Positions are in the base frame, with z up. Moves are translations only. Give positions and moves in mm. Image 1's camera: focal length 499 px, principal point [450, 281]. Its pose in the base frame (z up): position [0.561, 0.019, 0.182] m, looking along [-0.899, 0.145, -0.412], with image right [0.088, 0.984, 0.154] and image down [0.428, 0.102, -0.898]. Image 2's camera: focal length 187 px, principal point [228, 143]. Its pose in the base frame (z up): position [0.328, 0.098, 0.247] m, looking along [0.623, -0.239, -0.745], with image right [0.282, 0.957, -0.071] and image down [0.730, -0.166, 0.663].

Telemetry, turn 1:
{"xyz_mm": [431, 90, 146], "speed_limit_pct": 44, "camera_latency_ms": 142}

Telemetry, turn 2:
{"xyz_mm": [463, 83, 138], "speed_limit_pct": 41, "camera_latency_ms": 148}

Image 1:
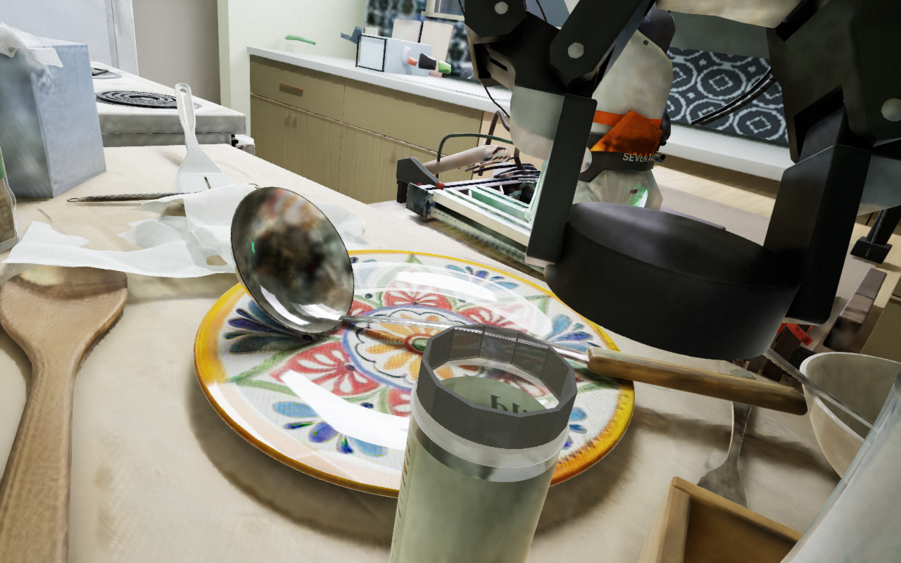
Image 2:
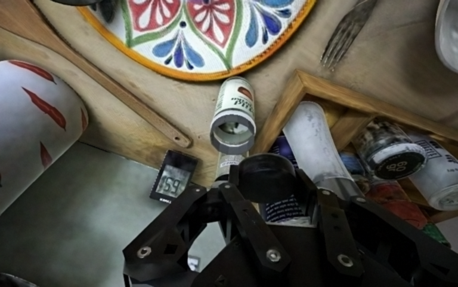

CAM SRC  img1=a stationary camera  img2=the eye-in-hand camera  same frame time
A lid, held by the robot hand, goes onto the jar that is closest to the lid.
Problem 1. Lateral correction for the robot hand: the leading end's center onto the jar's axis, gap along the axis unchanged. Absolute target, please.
[445, 56, 138]

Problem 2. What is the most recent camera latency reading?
148 ms

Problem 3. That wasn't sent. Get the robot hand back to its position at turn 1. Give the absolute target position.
[431, 90, 146]

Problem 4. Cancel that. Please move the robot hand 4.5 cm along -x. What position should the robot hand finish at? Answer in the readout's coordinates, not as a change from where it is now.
[418, 83, 138]
